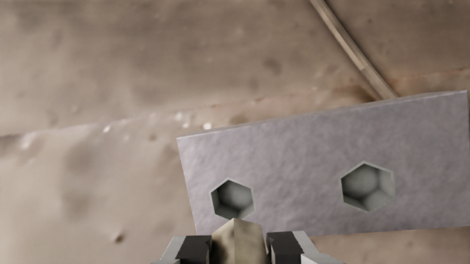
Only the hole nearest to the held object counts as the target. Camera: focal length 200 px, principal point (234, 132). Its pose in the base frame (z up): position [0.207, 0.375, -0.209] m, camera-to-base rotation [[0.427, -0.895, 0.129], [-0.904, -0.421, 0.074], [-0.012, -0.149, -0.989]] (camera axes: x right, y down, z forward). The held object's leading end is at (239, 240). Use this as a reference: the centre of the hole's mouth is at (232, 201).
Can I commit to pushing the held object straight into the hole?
No. Swing the held object's rear end 11.9° left and 7.6° closer to the camera, pivoting on its leading end. Shift the held object 8.0 mm left and 3.9 mm farther from the camera. Then push it straight in.
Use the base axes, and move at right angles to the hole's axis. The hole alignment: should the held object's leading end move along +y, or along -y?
+y
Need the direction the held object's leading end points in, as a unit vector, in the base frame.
[0.39, 0.23, -0.89]
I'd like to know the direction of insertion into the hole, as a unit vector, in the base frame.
[0.32, 0.00, -0.95]
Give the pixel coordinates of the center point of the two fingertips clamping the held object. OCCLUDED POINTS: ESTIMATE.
(239, 249)
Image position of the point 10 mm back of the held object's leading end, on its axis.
(240, 261)
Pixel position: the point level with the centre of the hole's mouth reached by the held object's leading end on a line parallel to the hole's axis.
(246, 199)
